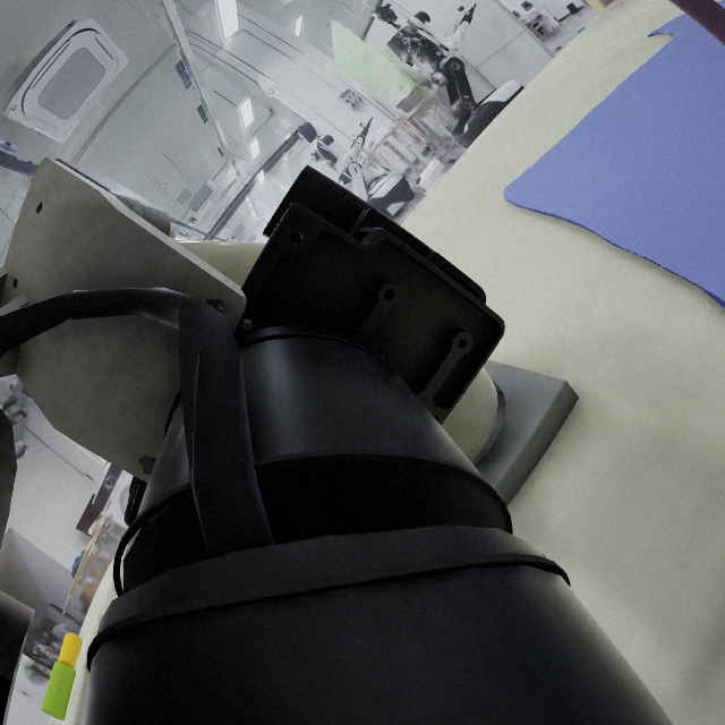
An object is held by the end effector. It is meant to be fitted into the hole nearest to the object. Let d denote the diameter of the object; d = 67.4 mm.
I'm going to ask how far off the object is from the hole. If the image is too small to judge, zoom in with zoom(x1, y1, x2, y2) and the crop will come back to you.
zoom(390, 280, 630, 520)
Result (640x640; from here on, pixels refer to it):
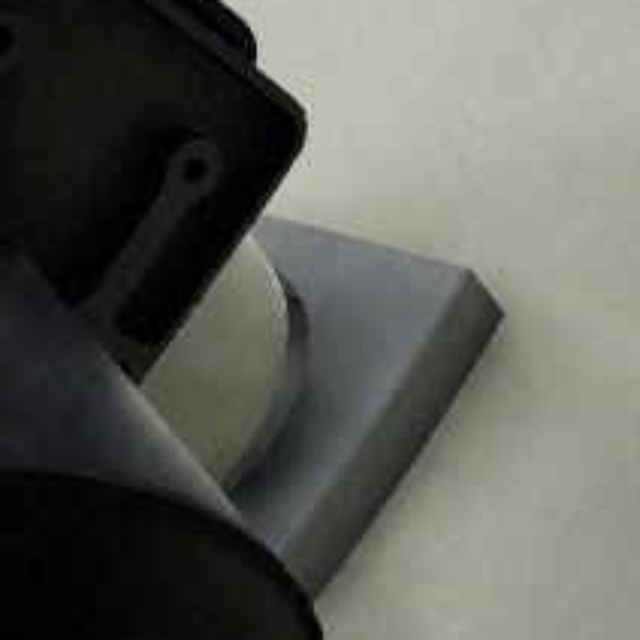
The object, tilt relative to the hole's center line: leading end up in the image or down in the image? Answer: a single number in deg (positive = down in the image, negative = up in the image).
-9
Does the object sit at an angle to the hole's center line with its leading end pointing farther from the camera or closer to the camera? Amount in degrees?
closer, 5 deg
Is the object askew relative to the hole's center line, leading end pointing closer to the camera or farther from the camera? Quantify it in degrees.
closer, 5 deg
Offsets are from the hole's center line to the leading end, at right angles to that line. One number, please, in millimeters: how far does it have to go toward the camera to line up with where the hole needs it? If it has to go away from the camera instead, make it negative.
-13.3 mm
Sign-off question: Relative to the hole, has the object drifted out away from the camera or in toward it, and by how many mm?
In toward the camera, 13.3 mm
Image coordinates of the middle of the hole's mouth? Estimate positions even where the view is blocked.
(181,391)
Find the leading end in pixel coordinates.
(185,386)
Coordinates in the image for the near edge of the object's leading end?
(253,442)
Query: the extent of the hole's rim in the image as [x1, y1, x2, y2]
[69, 263, 309, 531]
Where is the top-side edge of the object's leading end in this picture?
(259,257)
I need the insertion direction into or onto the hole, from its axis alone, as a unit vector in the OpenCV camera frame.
[0.75, 0.57, 0.32]
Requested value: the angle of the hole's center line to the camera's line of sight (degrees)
53 deg
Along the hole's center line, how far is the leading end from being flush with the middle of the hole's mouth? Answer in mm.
9.9 mm
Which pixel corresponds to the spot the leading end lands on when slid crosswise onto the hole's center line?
(153,369)
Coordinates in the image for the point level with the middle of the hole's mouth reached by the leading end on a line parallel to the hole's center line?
(214,408)
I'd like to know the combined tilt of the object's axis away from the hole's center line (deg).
10 deg
